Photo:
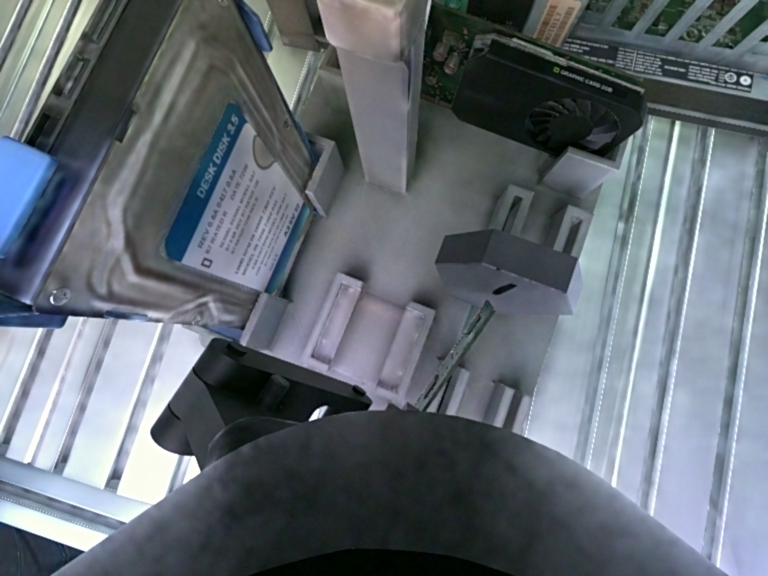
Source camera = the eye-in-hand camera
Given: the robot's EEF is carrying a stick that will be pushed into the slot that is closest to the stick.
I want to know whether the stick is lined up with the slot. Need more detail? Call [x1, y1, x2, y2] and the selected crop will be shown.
[310, 200, 590, 480]
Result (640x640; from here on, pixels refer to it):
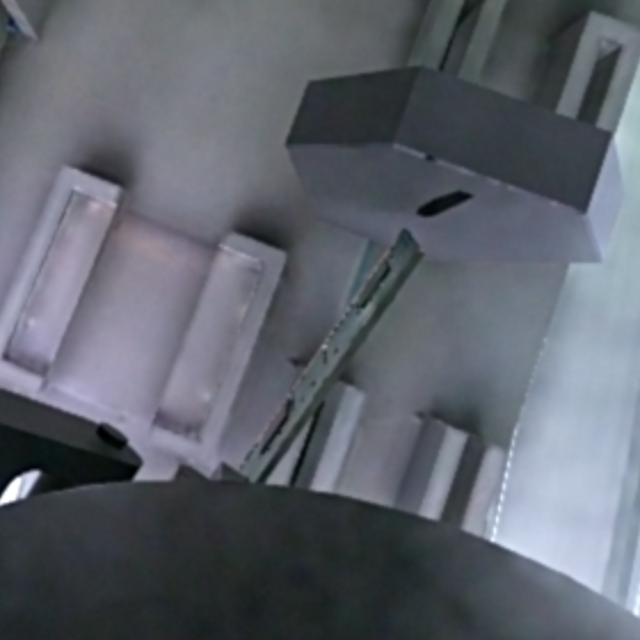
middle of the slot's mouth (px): (439, 205)
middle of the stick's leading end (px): (413, 238)
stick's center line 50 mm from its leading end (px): (273, 440)
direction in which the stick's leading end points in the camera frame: [0.52, -0.84, -0.19]
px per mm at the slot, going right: 5.4
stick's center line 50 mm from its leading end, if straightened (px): (325, 488)
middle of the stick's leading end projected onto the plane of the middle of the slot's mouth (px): (426, 200)
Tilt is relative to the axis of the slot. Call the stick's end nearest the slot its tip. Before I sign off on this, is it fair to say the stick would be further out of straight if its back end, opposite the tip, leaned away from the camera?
Yes
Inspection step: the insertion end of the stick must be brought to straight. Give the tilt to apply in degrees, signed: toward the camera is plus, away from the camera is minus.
-14.1°
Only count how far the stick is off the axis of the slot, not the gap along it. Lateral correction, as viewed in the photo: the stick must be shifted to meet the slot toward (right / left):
Right
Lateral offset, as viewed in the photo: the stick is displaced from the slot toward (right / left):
Left
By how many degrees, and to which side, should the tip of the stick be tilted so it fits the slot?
14.8° to the left
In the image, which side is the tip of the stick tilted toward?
Right
